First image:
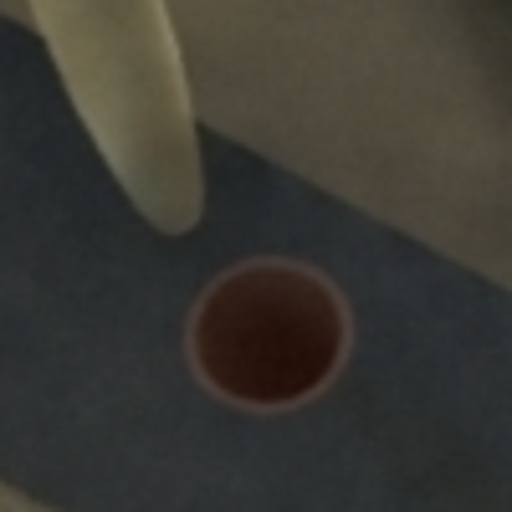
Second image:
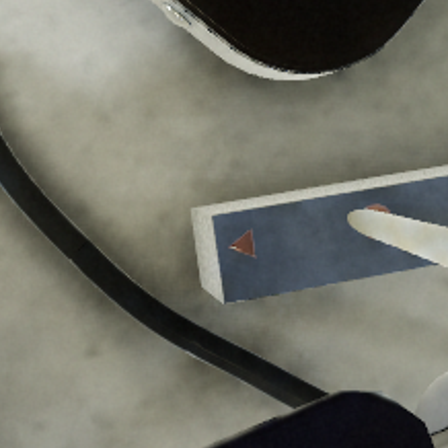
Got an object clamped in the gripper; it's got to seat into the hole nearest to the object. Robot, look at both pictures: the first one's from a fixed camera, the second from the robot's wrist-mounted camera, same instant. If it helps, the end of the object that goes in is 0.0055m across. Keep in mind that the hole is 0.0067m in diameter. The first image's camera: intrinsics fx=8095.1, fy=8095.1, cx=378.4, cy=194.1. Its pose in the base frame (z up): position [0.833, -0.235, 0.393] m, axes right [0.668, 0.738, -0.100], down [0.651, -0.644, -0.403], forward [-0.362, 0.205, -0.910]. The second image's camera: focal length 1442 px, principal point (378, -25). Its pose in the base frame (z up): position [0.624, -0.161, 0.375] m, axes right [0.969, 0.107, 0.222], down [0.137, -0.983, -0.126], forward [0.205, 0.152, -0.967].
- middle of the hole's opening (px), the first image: (268, 334)
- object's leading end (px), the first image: (176, 215)
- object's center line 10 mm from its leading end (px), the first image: (143, 124)
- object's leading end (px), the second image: (352, 217)
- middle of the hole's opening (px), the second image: (376, 221)
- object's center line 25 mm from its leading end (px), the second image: (373, 223)
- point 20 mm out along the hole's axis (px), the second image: (396, 225)
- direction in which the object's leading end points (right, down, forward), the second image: [-0.19, 0.11, 0.97]
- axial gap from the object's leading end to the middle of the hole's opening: 3.0 mm
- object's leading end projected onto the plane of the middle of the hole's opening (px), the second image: (349, 217)
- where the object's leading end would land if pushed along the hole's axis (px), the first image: (184, 241)
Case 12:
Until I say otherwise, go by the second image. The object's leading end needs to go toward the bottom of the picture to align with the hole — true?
yes
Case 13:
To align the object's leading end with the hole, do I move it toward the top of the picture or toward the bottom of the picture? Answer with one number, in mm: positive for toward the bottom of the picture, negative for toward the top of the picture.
1.0
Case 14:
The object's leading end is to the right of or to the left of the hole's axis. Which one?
left
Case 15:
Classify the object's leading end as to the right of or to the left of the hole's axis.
left
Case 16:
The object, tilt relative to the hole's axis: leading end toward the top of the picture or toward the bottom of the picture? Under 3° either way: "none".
none
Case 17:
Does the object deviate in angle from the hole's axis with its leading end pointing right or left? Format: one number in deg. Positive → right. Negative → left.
2
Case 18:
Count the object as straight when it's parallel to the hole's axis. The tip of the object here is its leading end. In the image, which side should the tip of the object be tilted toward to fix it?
Left
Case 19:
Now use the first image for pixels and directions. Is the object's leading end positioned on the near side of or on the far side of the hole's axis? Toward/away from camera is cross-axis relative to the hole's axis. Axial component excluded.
far side
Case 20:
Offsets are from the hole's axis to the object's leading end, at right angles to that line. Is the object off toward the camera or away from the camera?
away from the camera
